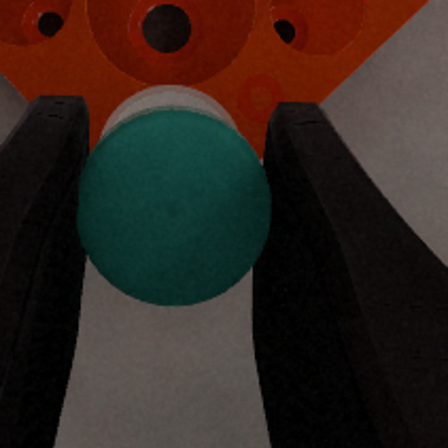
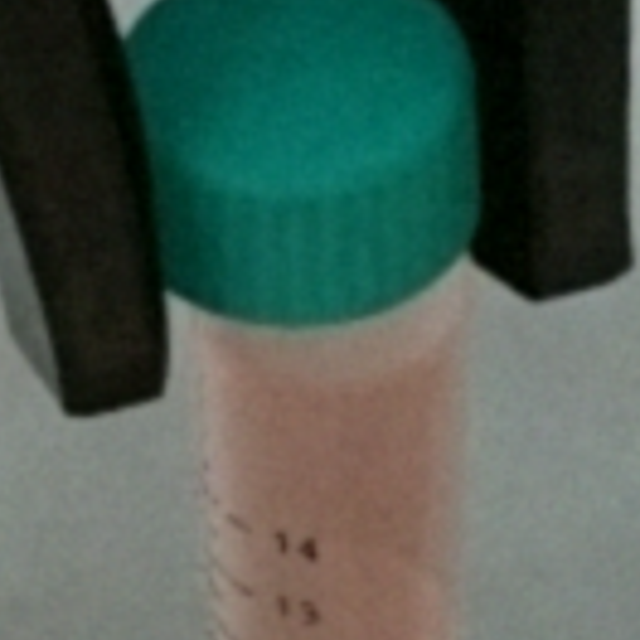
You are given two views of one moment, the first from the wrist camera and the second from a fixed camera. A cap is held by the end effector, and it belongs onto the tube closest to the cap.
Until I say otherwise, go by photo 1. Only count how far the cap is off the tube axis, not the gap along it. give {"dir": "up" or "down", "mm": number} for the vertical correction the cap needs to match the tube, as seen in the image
{"dir": "up", "mm": 4.6}
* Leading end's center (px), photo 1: [172, 199]
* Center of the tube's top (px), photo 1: [170, 157]
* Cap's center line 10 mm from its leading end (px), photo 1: [173, 208]
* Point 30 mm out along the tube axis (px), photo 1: [176, 169]
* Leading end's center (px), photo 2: [296, 196]
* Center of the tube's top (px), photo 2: [328, 282]
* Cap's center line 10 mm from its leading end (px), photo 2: [293, 69]
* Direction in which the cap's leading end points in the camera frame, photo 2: [0.08, 0.75, 0.65]
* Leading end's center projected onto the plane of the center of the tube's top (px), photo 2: [297, 229]
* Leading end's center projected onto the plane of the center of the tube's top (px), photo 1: [172, 198]
